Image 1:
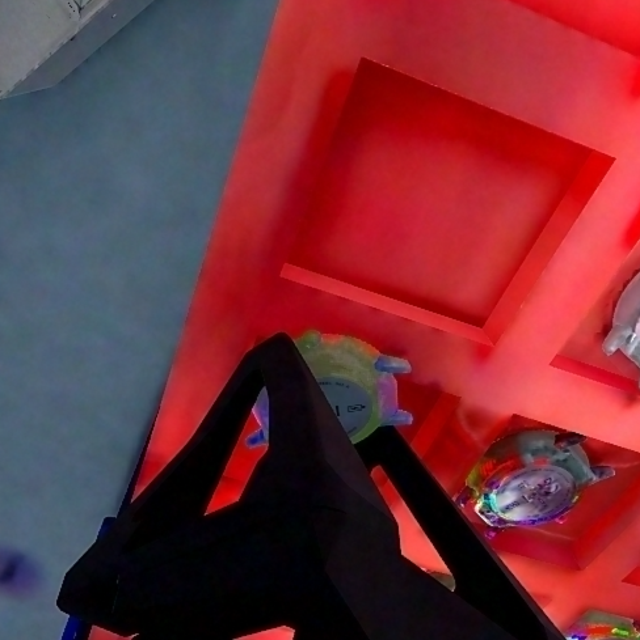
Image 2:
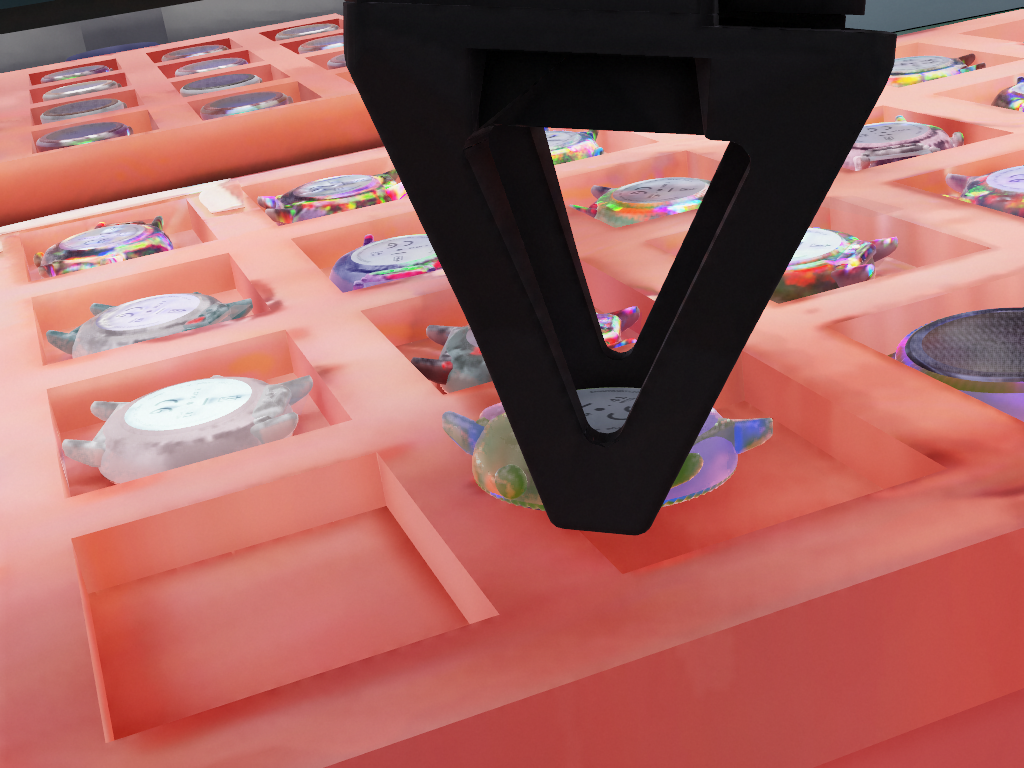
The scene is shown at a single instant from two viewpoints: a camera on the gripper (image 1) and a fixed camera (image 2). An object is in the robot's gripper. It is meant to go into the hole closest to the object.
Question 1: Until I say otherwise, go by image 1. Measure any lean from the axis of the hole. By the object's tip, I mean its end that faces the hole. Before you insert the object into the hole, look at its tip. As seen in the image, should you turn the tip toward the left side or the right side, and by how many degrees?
The right side, 2 degrees
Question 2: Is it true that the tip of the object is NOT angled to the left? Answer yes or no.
no
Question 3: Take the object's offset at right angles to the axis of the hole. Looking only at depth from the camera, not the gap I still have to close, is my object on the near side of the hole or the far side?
It's on the near side.
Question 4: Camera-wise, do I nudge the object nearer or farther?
farther
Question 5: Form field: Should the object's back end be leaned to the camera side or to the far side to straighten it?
The back end should be leaned 8° to the camera side.
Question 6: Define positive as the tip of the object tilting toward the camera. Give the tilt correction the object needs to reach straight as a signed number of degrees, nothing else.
-8
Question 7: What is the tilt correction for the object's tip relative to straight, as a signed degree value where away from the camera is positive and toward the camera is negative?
+8°
